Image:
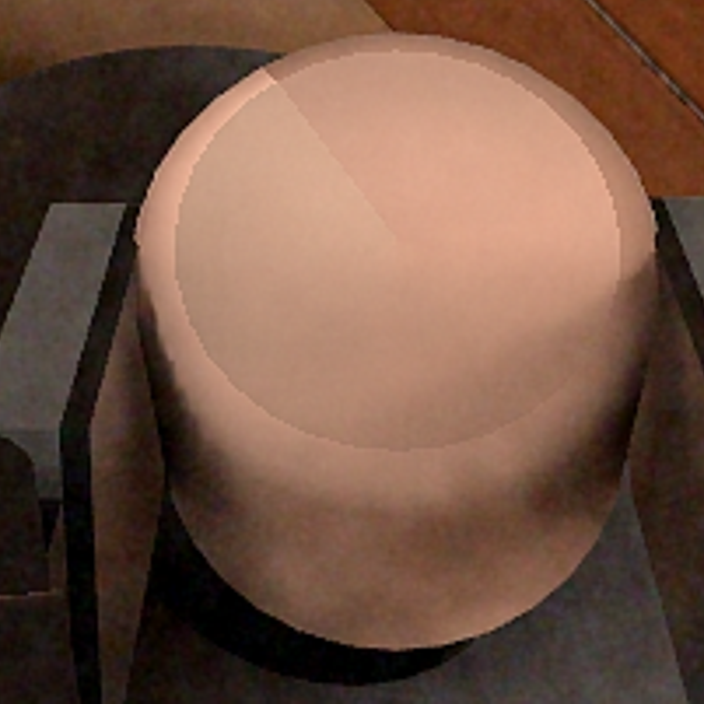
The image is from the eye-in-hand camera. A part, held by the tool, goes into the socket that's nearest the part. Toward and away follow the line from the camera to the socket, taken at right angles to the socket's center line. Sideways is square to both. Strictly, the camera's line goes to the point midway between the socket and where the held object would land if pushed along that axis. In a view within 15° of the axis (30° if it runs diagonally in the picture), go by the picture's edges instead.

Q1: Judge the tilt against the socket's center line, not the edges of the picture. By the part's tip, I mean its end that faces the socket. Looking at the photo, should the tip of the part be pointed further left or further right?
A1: It should be pointed further left.
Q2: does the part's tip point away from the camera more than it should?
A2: yes
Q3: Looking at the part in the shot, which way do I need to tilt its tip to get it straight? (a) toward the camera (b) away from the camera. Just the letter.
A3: a
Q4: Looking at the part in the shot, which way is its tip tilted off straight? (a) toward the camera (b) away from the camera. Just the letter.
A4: b
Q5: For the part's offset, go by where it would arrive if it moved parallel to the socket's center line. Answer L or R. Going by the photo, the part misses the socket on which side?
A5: R
